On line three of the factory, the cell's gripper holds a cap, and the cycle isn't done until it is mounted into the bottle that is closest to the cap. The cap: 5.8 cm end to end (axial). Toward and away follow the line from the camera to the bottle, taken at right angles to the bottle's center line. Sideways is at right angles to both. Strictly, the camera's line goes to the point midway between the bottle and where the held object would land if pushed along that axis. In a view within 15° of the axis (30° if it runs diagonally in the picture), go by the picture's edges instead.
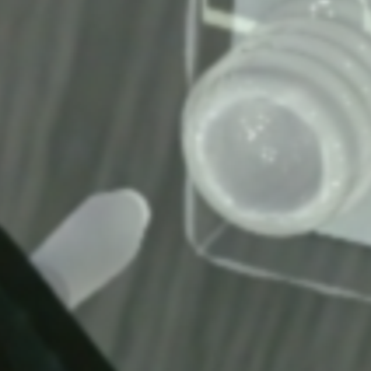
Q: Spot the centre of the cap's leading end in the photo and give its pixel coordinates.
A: [133, 208]
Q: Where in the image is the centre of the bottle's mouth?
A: [260, 159]
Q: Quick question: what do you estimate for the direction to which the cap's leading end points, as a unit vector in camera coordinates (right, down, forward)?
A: [0.52, -0.32, 0.79]
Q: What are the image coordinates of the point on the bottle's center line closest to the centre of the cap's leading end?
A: [213, 207]
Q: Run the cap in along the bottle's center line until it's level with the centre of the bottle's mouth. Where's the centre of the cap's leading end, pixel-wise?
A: [182, 161]
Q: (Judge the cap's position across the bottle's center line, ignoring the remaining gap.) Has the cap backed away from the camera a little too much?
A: Yes
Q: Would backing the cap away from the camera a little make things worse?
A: Yes
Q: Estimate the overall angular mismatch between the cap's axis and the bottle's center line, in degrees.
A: 1
